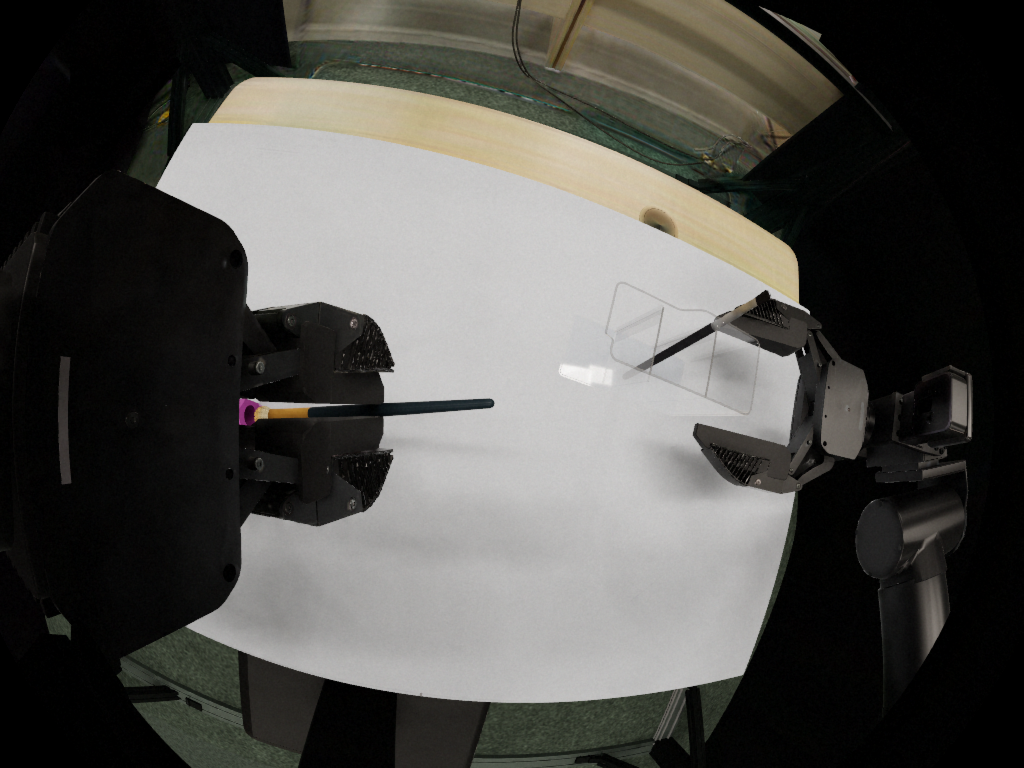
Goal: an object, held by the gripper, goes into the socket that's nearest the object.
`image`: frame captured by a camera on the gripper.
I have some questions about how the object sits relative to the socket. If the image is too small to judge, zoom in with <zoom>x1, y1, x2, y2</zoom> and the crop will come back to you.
<zoom>220, 380, 320, 480</zoom>
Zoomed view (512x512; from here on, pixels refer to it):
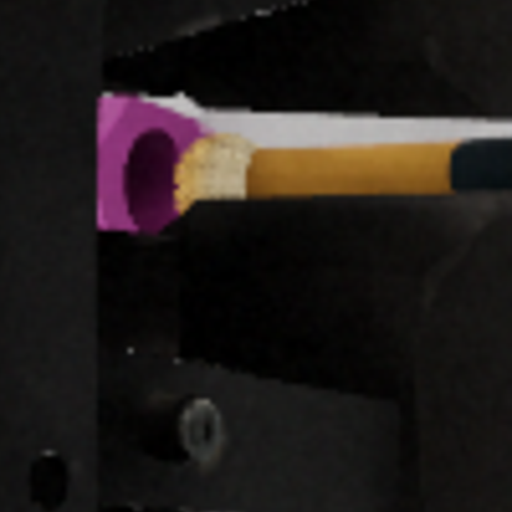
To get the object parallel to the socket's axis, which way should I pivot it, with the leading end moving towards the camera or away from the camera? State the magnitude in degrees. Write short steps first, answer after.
If it were straight, the object would be seen about 39° from end-on
It's seen about 40° from end-on
Its tail end leans 40 - 39 = 1° away from the camera, so its leading end points towards the camera
=> away, 1 degree
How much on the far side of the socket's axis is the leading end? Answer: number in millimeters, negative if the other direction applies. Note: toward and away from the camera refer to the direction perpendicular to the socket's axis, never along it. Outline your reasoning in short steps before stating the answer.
Leading end at (186, 184), socket at (154, 183)
Gap along the axis ≈ 11.4 mm
Pushed straight in, it lands at (134, 186)
Its miss has a component of 20.1 px towards the camera
Scale that way ≈ 5.61 px/mm
Offset = 20.1 / 5.61 = 3.6 mm
=> -3.6
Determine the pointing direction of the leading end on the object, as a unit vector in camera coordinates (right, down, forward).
[-0.97, 0.07, 0.22]
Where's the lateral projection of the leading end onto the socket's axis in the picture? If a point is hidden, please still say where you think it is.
(206, 180)
